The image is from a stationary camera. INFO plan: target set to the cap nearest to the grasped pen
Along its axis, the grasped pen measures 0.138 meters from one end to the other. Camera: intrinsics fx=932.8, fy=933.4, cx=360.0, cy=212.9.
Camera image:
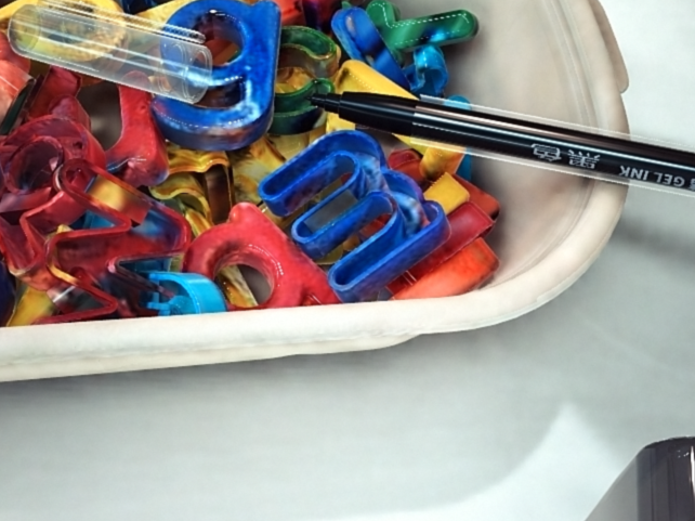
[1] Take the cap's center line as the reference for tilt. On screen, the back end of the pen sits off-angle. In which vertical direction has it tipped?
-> Up
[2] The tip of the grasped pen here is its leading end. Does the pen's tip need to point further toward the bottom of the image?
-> No
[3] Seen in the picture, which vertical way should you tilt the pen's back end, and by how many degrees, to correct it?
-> Down, 4°
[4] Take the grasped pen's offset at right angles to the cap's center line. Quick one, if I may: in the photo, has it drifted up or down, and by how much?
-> Up, 0.8 mm
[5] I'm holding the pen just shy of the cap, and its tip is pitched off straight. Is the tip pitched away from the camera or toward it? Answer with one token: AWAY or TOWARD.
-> TOWARD
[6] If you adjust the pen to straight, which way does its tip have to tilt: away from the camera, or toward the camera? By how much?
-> Away from the camera, 6 degrees
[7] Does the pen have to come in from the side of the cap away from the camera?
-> No
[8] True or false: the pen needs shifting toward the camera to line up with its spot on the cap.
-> False
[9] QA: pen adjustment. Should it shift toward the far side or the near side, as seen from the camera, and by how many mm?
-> Far side, 2.5 mm
